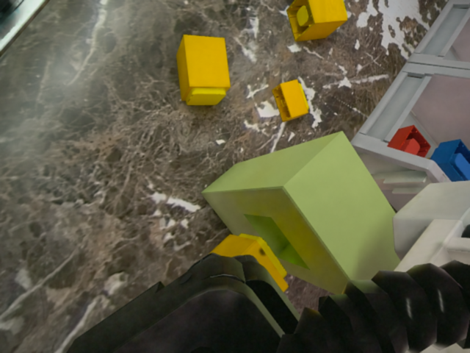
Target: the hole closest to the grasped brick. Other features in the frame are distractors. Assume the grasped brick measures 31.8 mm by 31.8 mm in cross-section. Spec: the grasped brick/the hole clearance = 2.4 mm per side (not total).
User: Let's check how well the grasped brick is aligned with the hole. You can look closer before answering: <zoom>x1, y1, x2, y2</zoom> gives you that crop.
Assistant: <zoom>190, 170, 330, 310</zoom>
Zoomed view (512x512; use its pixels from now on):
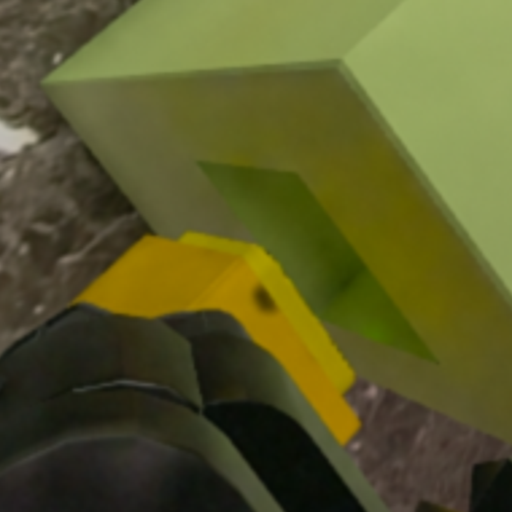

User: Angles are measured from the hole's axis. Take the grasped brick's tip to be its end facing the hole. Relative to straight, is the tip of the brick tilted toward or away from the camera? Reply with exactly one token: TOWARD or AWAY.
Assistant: AWAY

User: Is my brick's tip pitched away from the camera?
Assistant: Yes.

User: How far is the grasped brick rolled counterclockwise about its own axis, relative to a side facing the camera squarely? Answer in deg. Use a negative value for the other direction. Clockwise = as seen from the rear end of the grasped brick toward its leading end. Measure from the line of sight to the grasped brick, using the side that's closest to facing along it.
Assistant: -28
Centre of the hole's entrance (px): (307, 254)
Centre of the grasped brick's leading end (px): (267, 302)
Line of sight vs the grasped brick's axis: 72°
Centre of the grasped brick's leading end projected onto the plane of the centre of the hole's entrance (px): (310, 259)
